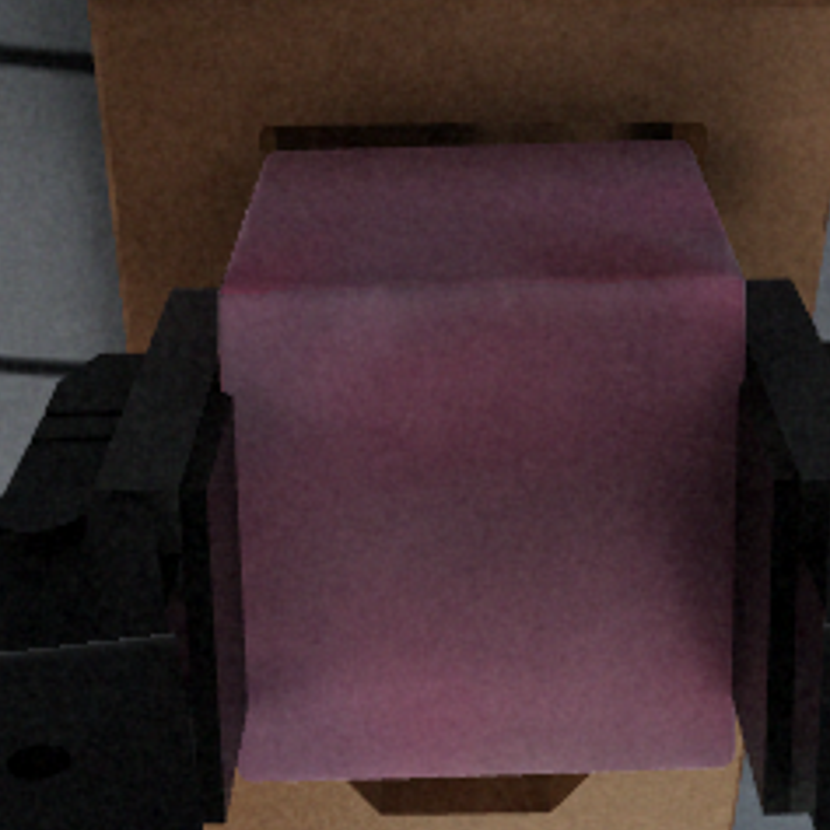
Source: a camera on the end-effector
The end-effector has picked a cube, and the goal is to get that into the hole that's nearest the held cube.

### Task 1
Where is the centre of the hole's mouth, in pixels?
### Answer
[478, 301]
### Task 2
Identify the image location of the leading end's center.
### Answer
[481, 354]
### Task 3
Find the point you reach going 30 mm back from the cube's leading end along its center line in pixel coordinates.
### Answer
[489, 513]
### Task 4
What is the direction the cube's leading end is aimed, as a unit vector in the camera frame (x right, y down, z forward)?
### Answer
[-0.01, -0.28, 0.96]
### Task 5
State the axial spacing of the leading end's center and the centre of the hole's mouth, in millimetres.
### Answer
8 mm
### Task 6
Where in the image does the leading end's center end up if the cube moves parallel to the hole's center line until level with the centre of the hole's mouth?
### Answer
[478, 286]
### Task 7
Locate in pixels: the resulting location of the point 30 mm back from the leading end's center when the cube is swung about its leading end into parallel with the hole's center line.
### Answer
[494, 650]
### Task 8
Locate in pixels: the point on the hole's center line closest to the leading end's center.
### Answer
[481, 370]
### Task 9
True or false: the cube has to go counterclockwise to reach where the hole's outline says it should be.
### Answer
False.
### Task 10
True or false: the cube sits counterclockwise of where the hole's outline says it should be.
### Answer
True.
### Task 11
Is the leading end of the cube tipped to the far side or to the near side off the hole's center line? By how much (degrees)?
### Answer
Far side, 22 deg
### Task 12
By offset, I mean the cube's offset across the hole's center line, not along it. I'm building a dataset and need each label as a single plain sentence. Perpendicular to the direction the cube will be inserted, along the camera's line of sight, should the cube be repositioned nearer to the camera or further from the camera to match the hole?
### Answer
It should be repositioned further from the camera.
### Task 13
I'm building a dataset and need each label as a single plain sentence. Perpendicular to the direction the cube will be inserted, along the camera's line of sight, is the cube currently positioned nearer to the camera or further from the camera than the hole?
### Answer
It is positioned nearer to the camera.
